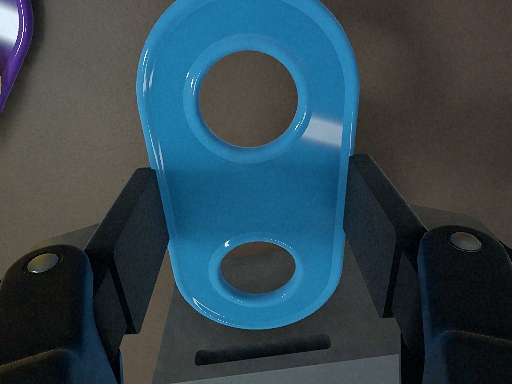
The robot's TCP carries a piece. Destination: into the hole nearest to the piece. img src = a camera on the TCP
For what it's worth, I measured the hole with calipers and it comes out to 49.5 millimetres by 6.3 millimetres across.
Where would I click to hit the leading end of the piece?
[261, 326]
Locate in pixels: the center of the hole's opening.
[261, 349]
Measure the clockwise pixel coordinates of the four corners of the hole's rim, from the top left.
[195, 350], [328, 333], [332, 348], [193, 366]
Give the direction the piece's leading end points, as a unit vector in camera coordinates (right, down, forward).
[0.05, 0.86, 0.50]
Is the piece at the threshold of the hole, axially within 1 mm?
No
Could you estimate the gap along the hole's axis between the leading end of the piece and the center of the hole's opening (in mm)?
11.2
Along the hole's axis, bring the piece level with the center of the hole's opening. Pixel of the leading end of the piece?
[266, 347]
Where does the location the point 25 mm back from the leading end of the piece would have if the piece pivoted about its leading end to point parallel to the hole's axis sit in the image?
[249, 272]
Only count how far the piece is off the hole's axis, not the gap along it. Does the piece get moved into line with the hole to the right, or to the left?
left
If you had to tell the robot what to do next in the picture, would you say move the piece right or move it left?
I'd say move it left.
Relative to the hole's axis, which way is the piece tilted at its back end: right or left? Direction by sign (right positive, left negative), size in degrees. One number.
6
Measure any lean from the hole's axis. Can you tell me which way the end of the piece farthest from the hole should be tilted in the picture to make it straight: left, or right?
Left
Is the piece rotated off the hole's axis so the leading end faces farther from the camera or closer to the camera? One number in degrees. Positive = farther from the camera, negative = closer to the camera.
1
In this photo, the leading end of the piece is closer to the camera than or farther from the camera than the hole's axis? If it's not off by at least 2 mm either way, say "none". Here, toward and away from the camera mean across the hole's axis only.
none
